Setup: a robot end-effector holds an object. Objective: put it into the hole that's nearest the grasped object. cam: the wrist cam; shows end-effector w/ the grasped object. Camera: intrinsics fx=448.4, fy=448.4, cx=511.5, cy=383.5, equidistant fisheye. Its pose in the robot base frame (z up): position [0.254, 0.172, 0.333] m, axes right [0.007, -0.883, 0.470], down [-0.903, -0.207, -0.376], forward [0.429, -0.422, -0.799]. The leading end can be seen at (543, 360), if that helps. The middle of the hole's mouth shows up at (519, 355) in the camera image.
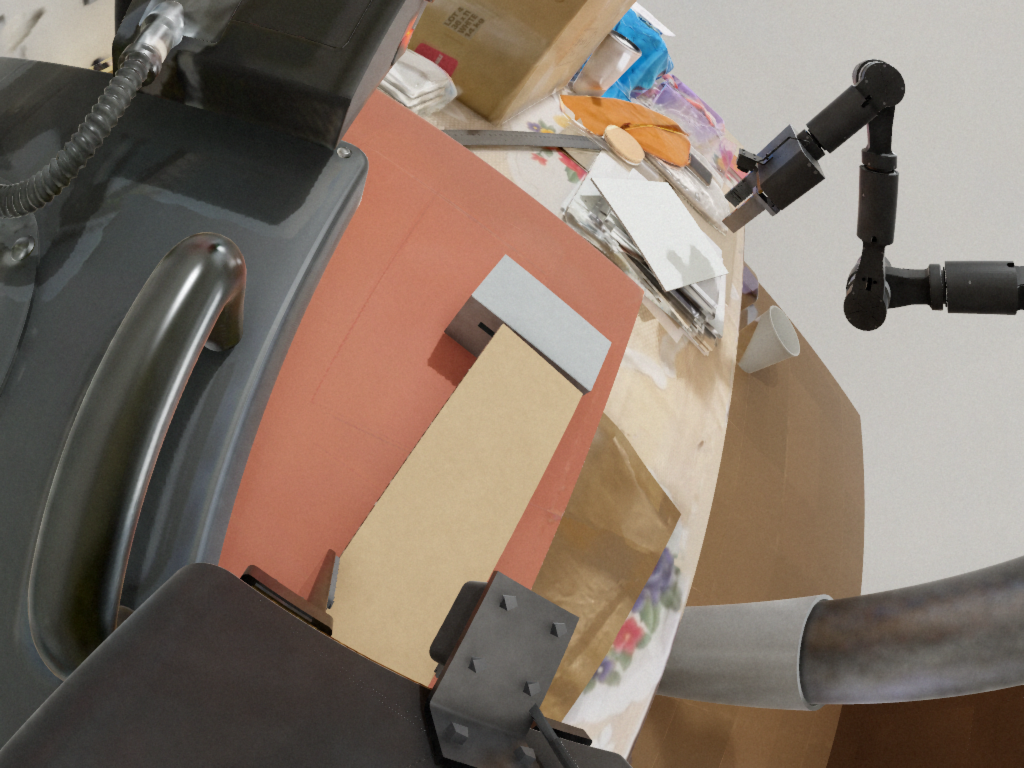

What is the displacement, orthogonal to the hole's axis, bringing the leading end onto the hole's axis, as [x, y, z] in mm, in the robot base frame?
[3.8, 7.3, -23.2]

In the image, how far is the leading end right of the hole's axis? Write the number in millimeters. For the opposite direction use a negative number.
13.1

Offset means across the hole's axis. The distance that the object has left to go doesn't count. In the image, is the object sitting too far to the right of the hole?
Yes

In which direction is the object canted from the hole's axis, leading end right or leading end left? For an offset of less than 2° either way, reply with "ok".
ok

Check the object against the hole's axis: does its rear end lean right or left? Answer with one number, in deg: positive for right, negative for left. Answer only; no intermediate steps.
-1

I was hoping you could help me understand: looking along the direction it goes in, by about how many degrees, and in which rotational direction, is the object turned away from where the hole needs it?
3° clockwise

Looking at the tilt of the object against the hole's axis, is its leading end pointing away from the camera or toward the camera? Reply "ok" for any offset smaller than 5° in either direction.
ok

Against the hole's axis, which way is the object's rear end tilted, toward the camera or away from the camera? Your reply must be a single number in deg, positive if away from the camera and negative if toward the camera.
1

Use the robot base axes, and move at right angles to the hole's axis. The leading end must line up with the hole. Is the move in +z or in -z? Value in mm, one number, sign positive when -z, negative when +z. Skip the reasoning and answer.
23.2

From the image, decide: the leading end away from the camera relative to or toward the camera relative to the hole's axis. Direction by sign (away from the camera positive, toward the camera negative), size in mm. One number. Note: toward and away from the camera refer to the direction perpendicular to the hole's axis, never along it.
-20.8

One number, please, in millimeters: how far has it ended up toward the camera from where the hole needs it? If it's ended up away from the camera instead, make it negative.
+20.8 mm

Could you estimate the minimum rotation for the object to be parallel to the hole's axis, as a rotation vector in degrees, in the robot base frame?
[1, 1, 1]

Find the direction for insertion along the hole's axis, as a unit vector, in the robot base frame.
[0.88, -0.47, 0.00]
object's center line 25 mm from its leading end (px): (524, 391)
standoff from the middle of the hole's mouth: 10.9 mm
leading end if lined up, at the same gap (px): (512, 368)
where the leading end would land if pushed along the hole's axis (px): (550, 347)
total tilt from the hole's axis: 2°
